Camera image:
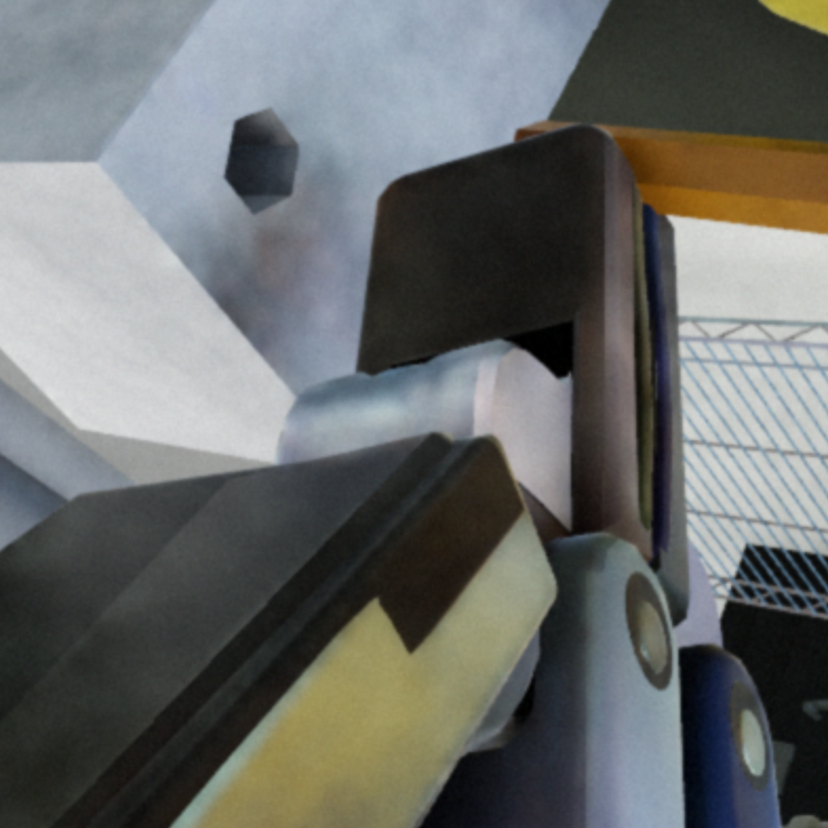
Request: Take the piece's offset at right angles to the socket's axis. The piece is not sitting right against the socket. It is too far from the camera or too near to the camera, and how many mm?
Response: Too far from the camera, by 4.7 mm.
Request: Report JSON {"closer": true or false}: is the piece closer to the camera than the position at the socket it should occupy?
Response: {"closer": false}
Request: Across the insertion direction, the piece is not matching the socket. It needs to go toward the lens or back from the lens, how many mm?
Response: Toward the lens, 4.7 mm.
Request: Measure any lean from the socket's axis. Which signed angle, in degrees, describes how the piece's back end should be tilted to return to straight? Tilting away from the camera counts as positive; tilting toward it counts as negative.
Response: +3°
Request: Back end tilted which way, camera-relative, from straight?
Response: Toward the camera.
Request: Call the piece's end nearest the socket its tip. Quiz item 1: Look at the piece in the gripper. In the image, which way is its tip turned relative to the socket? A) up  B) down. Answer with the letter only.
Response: A
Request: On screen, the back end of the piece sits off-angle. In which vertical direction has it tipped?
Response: Down
